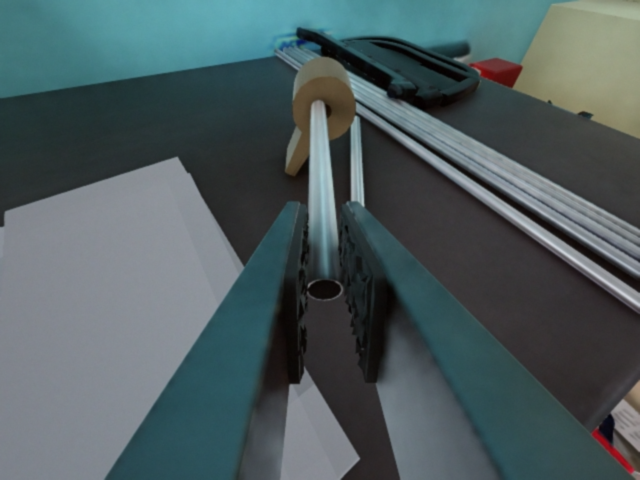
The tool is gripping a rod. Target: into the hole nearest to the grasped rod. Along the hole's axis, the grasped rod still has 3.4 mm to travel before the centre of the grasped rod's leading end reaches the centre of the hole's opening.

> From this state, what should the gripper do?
Swing the rod's tail end 7° away from the camera, pivoting on its leading end. Shift the rod 4.6 mm right and 5.2 mm away from the camera. Then slide it straight in.

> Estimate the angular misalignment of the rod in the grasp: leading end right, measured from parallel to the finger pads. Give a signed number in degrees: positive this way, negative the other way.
0
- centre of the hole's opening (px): [324, 111]
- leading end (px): [318, 107]
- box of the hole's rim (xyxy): [316, 103, 331, 119]
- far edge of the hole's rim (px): [324, 119]
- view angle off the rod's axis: 17°
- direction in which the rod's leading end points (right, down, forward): [-0.02, -0.69, 0.72]
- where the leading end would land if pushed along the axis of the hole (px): [318, 105]
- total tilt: 7°
